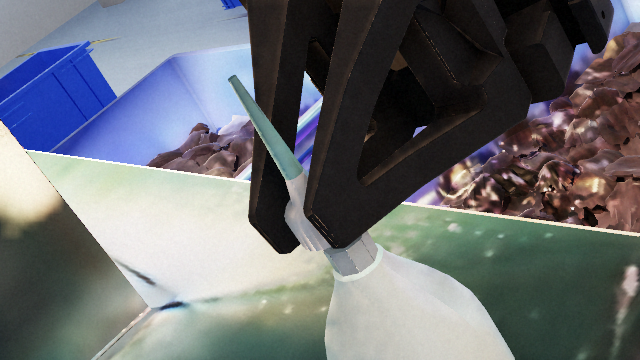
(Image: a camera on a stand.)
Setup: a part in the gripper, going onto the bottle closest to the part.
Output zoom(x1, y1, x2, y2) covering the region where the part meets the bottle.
zoom(260, 100, 470, 310)
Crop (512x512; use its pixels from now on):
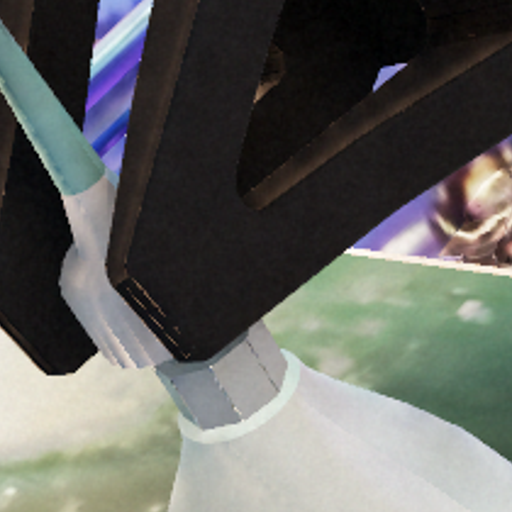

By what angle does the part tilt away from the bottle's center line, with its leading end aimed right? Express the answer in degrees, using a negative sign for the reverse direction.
+0.8

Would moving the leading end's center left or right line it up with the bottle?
Right

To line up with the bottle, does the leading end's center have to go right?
Yes

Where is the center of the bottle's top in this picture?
[202, 335]

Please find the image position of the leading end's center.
[172, 317]

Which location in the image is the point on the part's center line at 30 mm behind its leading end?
[23, 87]

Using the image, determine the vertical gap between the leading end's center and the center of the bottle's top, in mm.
3 mm

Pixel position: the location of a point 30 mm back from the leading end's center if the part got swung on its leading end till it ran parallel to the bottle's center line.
[27, 86]
